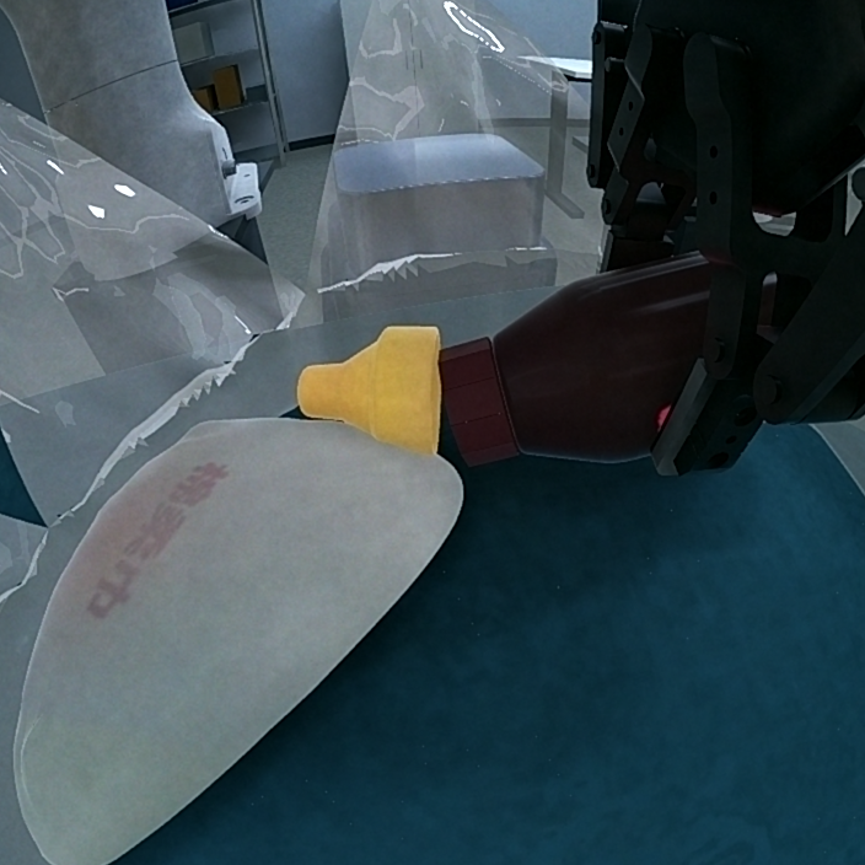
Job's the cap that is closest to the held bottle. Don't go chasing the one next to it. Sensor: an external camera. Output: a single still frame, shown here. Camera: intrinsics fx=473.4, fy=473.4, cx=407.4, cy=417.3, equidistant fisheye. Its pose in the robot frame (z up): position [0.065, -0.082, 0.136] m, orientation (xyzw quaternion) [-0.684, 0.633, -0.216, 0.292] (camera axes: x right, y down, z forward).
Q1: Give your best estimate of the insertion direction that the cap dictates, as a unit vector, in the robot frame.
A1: [0.00, 1.00, 0.00]
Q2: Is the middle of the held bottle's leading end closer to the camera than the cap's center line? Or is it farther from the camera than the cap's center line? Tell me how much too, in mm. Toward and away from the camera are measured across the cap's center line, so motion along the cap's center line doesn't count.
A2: Hard to tell from this view: somewhere between 21.0 mm closer and 3.0 mm farther. A closer look or another angle would help.
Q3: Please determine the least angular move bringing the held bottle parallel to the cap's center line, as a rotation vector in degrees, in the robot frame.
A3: [16, 0, -6]
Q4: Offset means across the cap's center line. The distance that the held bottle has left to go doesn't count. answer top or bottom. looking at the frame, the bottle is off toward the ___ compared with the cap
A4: bottom
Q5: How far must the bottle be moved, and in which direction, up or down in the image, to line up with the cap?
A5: 4.4 mm up
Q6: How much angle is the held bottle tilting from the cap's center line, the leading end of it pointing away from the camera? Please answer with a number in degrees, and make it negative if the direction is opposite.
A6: +7.8
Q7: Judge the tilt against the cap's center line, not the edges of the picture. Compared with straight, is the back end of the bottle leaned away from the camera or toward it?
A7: Toward the camera
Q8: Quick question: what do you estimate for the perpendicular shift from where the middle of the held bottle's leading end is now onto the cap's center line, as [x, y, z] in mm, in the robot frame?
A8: [8.0, 0.0, -1.9]
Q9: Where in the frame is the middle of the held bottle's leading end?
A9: (456, 408)
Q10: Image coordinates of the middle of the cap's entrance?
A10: (436, 393)
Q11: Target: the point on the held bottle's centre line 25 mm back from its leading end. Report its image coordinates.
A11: (535, 387)
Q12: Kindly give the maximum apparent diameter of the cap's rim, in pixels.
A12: 120
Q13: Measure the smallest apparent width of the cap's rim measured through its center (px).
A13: 8
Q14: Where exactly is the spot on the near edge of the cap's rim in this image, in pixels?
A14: (432, 392)
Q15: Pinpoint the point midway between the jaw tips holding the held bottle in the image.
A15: (650, 379)
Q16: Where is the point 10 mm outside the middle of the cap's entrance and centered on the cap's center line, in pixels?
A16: (467, 394)
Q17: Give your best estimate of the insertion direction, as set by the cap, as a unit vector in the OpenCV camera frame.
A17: [-0.99, -0.03, 0.13]
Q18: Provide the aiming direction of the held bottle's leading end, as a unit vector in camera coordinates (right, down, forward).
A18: [-0.93, 0.24, 0.26]
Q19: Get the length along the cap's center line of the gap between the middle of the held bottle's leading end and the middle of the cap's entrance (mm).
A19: 6.7
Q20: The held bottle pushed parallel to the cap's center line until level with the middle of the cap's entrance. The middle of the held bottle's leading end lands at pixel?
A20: (435, 407)
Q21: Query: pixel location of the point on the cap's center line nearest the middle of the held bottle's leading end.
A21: (457, 394)
